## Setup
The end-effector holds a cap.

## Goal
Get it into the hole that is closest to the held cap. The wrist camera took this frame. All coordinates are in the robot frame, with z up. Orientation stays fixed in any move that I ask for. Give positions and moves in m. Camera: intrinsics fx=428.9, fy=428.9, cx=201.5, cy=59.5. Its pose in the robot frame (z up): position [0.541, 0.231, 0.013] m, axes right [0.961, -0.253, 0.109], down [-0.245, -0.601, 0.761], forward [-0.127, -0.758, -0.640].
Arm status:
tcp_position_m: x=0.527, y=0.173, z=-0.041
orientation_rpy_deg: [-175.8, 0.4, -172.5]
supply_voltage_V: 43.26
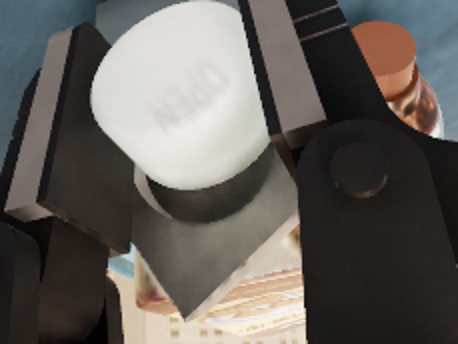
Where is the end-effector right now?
x=0.527, y=0.173, z=-0.041
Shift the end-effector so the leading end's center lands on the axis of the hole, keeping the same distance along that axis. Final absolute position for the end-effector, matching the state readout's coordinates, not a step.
x=0.523, y=0.173, z=-0.039
